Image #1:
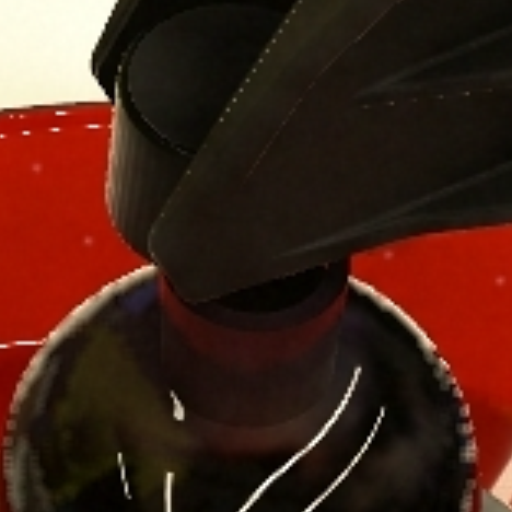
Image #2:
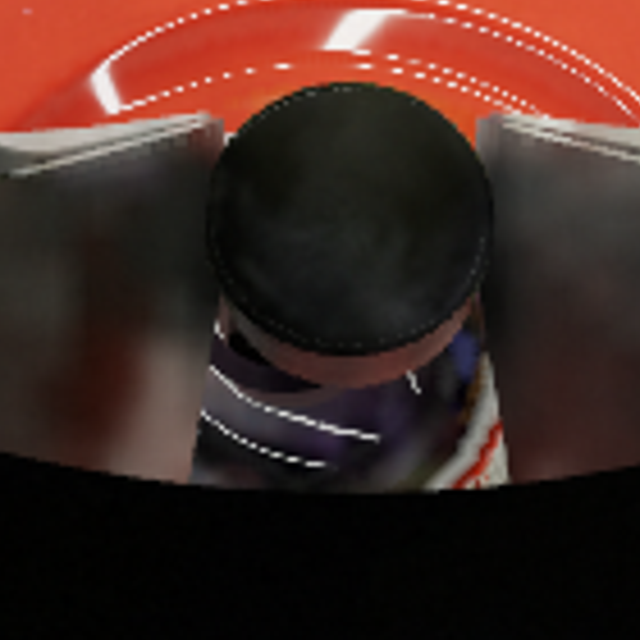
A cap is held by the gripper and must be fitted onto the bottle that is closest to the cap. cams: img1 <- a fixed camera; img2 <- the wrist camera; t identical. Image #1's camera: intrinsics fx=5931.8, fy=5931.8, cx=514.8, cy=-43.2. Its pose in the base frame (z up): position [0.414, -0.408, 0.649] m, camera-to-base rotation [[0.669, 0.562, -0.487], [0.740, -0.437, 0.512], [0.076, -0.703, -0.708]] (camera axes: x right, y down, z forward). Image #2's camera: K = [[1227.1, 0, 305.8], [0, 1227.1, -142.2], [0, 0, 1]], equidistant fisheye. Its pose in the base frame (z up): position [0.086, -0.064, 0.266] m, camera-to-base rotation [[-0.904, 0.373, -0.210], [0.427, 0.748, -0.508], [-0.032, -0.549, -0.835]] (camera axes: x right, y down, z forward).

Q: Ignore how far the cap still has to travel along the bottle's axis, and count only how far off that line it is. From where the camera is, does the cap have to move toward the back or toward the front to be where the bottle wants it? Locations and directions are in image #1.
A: front

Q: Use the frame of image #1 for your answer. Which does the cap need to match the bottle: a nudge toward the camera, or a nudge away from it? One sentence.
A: It needs a nudge toward the camera.

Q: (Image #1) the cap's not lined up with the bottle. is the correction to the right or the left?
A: to the right

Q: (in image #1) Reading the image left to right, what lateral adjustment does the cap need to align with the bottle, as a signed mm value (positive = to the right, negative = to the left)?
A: +4.4 mm

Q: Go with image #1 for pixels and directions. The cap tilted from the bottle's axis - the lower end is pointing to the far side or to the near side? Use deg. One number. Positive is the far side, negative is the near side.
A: 0

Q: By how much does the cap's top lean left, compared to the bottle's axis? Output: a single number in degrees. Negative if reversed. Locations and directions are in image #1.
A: -1

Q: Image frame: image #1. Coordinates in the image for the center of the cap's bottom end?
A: [221, 200]

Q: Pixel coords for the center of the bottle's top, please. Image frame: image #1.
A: [255, 258]

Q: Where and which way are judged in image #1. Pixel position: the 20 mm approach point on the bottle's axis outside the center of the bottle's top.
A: [263, 141]

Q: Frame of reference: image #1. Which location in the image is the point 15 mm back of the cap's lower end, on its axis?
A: [228, 111]

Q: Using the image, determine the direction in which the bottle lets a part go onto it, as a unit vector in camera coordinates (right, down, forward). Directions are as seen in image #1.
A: [-0.08, 0.70, 0.71]

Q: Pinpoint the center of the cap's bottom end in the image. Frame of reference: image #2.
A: [349, 262]

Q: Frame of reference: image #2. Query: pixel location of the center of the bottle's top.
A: [283, 292]

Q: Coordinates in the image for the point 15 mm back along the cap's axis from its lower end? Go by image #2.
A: [350, 225]

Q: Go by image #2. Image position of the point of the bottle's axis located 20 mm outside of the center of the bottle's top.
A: [272, 243]

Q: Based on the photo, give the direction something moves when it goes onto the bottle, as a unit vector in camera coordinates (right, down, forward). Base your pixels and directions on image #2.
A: [0.03, 0.55, 0.83]

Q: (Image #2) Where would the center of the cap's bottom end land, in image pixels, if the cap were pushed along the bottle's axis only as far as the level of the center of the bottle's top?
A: [349, 270]

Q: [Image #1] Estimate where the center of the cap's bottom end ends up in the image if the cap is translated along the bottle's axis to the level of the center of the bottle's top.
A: [219, 218]

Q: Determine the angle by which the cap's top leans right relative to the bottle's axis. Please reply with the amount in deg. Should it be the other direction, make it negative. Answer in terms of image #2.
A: 0

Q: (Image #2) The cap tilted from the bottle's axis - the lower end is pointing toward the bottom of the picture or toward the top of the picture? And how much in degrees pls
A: up, 1 degree
